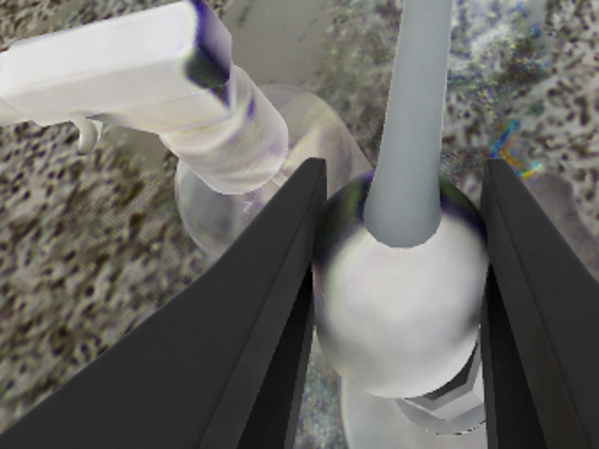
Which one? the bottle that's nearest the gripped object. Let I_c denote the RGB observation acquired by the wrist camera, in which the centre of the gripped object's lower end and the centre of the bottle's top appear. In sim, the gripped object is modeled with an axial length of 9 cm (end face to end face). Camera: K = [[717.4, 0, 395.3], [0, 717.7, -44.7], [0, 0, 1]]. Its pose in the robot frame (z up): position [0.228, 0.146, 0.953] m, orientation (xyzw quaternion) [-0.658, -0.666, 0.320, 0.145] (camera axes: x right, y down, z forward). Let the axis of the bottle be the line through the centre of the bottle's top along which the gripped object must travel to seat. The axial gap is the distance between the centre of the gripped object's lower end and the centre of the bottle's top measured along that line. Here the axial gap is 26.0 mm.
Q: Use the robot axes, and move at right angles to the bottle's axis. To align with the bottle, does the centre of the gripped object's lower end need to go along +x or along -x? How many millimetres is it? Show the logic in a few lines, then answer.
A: Move right ≈ 0.2 mm, along [-0.09, 1.00, 0.00]
Move toward the bottom of the picture ≈ -0.4 mm, along [1.00, 0.09, 0.00]
x: 0.2 × -0.09 + -0.4 × 1.0 = -0.4 mm
So: -x, 0.4 mm

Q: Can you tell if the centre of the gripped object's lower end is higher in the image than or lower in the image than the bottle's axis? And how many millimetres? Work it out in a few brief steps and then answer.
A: Leading end at (396, 312), bottle at (430, 345)
Gap along the axis ≈ 26.0 mm
Pushed straight on, it lands at (429, 347)
Its miss has a component of 2.2 px toward the bottom of the picture
Scale that way ≈ 6.18 px/mm
Offset = 2.2 / 6.18 = 0.4 mm
So: lower, 0.4 mm

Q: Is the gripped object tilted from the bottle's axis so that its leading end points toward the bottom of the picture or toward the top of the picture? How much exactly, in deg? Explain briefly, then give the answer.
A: Leading end at (396, 312)
50 mm back along its center line: (410, 63)
If it were straight, that would be at (284, 192)
The difference has a component of 133.9 px toward the top of the picture
At about 8.48 px/mm, that's 133.9 / 8.48 = 15.8 mm
Its tail end leans asin(15.8 / 50) = 18° that way, so its leading end points toward the bottom of the picture
So: down, 18°

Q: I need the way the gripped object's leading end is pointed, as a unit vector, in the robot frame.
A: [0.34, -0.22, -0.92]

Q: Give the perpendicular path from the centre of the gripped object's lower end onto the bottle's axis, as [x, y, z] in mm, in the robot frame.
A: [-0.4, 0.2, 0.0]

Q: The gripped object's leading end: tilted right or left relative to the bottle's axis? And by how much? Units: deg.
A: left, 14°
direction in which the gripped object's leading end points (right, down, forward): [-0.03, 0.85, 0.53]
